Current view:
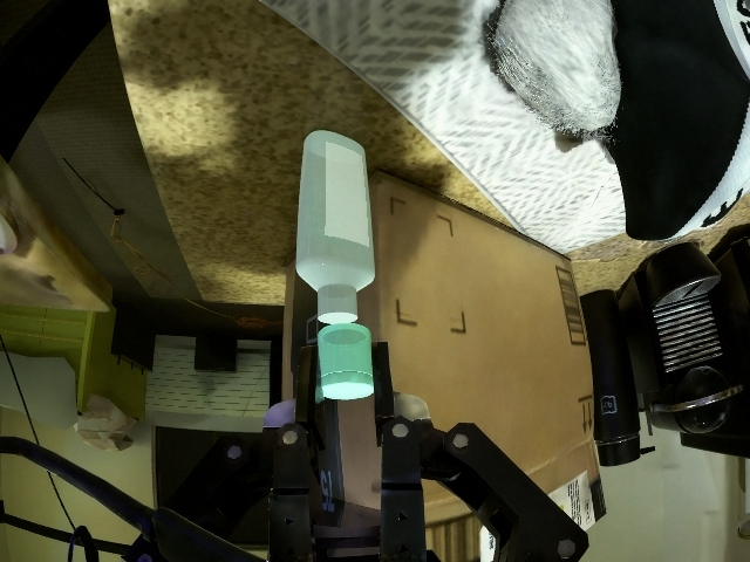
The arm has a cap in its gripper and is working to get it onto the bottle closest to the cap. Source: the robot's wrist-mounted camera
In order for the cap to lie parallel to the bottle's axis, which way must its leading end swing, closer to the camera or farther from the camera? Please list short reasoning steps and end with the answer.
If it were straight, the cap would be seen about 75° from end-on
It's seen about 64° from end-on
Its back end leans 75 - 64 = 11° closer to the camera, so its leading end points farther from the camera
Answer: closer
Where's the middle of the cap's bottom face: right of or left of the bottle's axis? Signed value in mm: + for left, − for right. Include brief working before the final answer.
Leading end at (344, 334), bottle at (337, 318)
Gap along the axis ≈ 8.4 mm
Pushed straight on, it lands at (343, 315)
Its miss has a component of 5.8 px right
Scale that way ≈ 2.29 px/mm
Offset = 5.8 / 2.29 = 2.5 mm
Answer: -2.5
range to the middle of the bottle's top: 16.1 cm
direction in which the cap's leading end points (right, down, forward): [-0.08, -0.82, 0.57]
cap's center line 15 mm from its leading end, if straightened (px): (345, 369)
